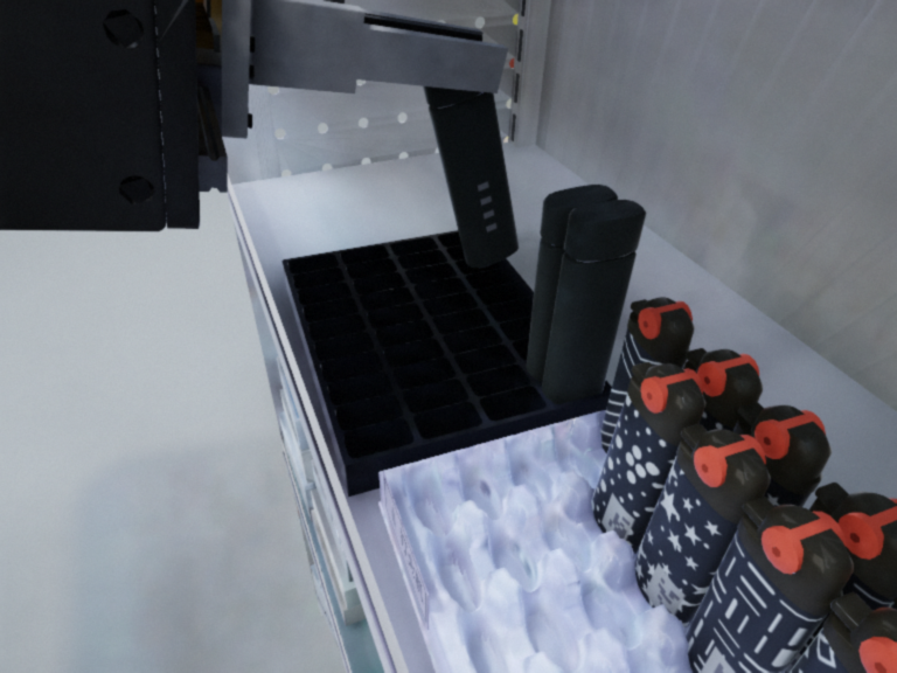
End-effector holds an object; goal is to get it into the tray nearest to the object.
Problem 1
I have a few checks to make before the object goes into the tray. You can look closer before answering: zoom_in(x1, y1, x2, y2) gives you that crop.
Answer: zoom_in(240, 100, 710, 570)
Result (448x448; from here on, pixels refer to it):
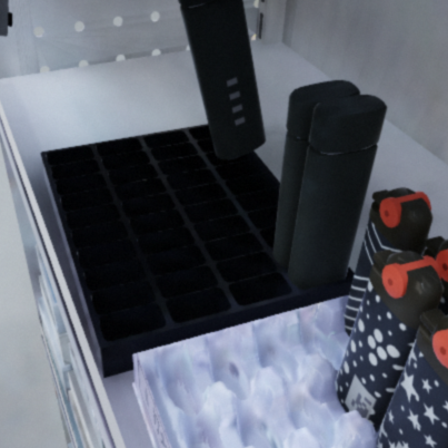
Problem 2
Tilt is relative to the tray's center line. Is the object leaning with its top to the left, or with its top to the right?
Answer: Top to the left
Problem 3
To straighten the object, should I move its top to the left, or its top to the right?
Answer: Top to the right
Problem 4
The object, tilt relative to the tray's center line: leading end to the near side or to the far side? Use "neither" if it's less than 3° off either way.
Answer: far side
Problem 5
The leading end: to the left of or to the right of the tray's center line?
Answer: left
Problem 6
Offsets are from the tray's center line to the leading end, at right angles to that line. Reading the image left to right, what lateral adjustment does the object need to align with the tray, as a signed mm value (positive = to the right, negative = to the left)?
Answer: +2.9 mm
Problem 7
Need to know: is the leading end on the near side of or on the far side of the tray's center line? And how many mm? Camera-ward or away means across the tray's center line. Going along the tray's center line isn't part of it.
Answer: near side, 1.2 mm
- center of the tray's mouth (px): [245, 177]
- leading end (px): [241, 148]
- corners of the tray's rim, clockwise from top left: [186, 129], [226, 122], [320, 238], [270, 250]
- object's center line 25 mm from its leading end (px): [230, 98]
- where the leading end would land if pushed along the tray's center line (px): [238, 178]
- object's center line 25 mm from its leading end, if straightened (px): [245, 93]
